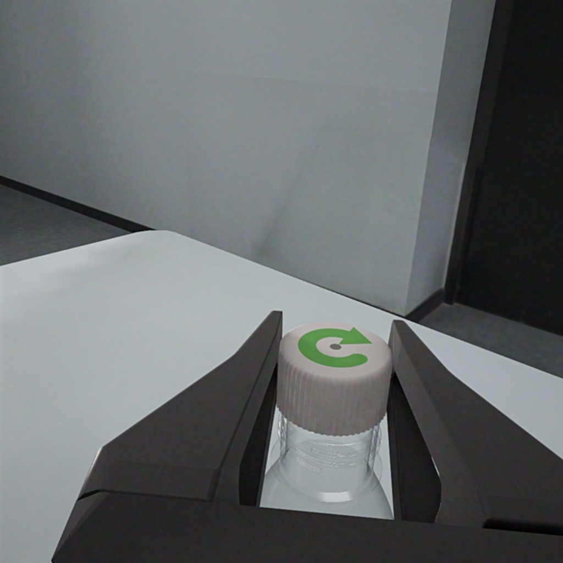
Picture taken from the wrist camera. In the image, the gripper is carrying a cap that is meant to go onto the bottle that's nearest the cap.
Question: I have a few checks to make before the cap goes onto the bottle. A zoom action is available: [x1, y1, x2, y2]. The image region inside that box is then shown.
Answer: [240, 300, 430, 490]
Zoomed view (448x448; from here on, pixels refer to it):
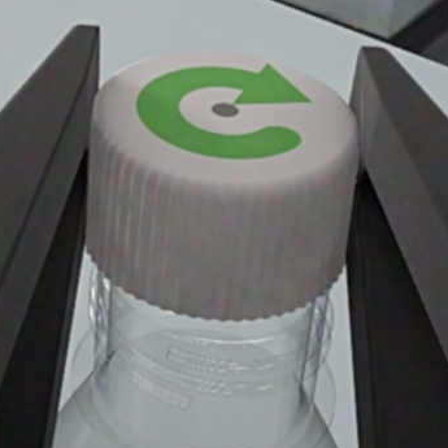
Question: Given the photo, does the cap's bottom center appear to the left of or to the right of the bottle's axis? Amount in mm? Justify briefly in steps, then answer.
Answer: Bottom at (213, 233), bottle at (213, 267)
Gap along the axis ≈ 3.8 mm
Pushed straight on, it lands at (210, 259)
Its miss has a component of 3.8 px to the left
Scale that way ≈ 8.42 px/mm
Offset = 3.8 / 8.42 = 0.5 mm
Final answer: Left, 0.5 mm
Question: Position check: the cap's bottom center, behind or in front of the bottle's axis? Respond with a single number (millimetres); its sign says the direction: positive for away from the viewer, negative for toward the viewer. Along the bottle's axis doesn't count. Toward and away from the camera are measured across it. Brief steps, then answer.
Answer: Bottom at (213, 233), bottle at (213, 267)
Gap along the axis ≈ 3.8 mm
Pushed straight on, it lands at (210, 259)
Its miss has a component of 7.8 px away from the viewer
Scale that way ≈ 5.12 px/mm
Offset = 7.8 / 5.12 = 1.5 mm
Final answer: 1.5
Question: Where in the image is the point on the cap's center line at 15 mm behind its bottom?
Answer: (224, 124)
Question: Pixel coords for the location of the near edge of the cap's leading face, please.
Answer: (204, 320)
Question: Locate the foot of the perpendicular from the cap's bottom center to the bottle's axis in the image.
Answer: (216, 241)
